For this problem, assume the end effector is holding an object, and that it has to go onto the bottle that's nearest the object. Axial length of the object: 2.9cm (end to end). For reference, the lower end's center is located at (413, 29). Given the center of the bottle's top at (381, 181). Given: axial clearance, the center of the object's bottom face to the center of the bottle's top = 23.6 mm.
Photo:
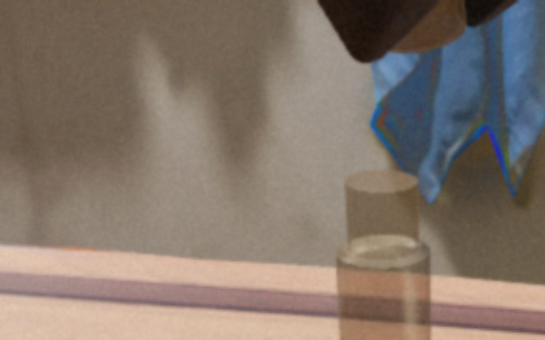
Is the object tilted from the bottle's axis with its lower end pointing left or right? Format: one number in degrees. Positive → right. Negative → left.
+6
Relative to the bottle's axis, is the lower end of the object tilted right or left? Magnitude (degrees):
right, 6 degrees
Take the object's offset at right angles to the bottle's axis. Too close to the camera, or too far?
Too close.
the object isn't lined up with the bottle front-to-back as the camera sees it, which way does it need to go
back, away from the camera
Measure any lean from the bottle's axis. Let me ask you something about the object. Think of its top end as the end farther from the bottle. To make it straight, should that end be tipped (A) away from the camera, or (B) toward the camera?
A
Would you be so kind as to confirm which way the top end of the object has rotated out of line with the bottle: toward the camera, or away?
Toward
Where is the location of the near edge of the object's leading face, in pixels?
(416, 53)
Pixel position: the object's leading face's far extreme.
(411, 6)
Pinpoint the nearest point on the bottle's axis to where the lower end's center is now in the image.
(375, 15)
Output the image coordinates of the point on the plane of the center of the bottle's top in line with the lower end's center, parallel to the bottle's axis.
(417, 199)
